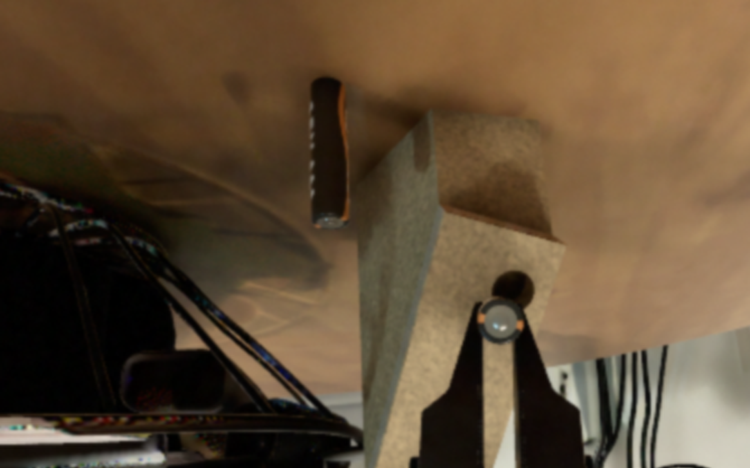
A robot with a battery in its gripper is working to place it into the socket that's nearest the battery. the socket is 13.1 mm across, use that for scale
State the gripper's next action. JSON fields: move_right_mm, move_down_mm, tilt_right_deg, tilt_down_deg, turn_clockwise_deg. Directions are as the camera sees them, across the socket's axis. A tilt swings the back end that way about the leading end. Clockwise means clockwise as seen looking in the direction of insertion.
{"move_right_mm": 6.2, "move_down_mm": -5.8, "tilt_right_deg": 9, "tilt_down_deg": 15, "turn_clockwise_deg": 0}
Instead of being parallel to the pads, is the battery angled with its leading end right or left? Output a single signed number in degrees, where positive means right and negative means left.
-1
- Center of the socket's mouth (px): (513, 291)
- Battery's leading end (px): (494, 314)
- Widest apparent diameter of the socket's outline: 44 px
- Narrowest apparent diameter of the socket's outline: 41 px
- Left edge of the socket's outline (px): (491, 292)
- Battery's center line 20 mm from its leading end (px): (497, 317)
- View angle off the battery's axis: 3°
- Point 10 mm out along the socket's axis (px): (520, 300)
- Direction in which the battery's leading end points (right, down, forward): [-0.01, -0.06, 1.00]
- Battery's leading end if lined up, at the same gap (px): (515, 294)
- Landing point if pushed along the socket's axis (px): (492, 311)
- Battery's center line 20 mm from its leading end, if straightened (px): (508, 336)
